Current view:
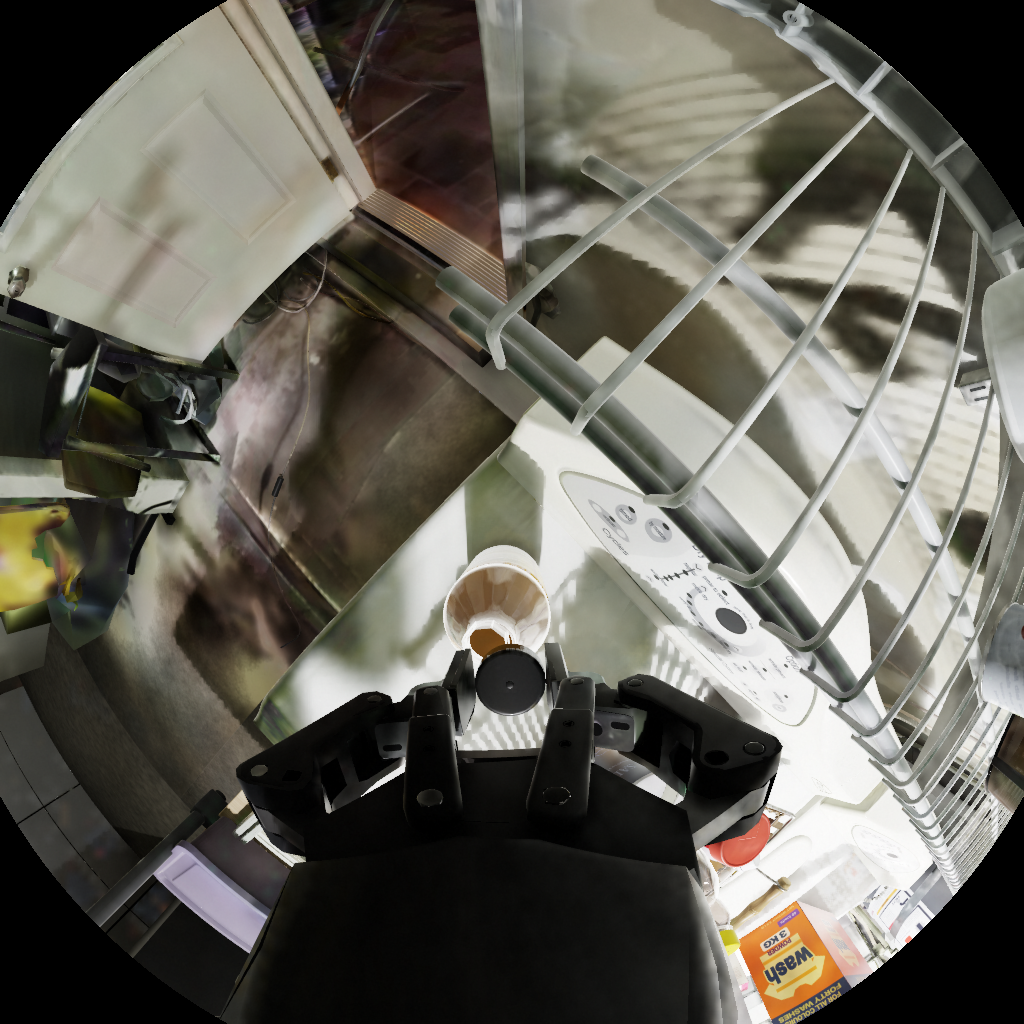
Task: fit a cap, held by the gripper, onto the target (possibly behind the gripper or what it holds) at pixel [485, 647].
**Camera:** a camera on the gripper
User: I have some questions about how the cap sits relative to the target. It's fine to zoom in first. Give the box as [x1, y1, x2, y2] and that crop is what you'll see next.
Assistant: [440, 570, 610, 740]
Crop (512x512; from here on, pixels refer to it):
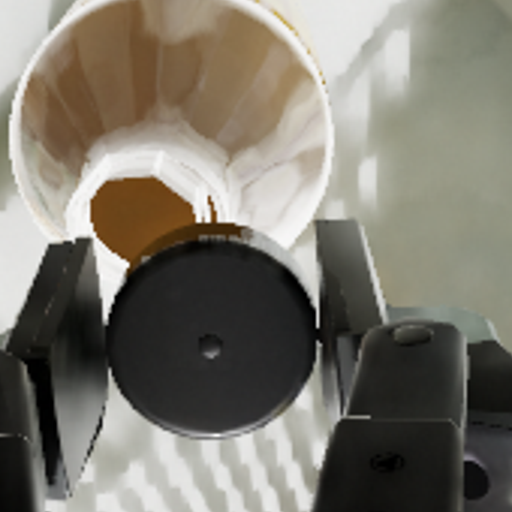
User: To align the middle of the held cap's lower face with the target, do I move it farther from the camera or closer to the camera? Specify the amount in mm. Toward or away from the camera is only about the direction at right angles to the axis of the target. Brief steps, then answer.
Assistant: Leading end at (213, 320), target at (136, 234)
Gap along the axis ≈ 27.3 mm
Pushed straight on, it lands at (220, 251)
Its miss has a component of 2.9 px farther from the camera
Scale that way ≈ 5.49 px/mm
Offset = 2.9 / 5.49 = 0.5 mm
=> closer, 0.5 mm
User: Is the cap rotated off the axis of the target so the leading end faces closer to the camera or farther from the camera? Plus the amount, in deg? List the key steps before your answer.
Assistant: Leading end at (213, 320)
10 mm back along its center line: (210, 339)
If it were straight, that would be at (211, 350)
The difference has a component of 10.3 px closer to the camera
At about 6.36 px/mm, that's 10.3 / 6.36 = 1.6 mm
Its tail end leans asin(1.6 / 10) = 9° that way, so its leading end points farther from the camera
=> farther, 9 degrees
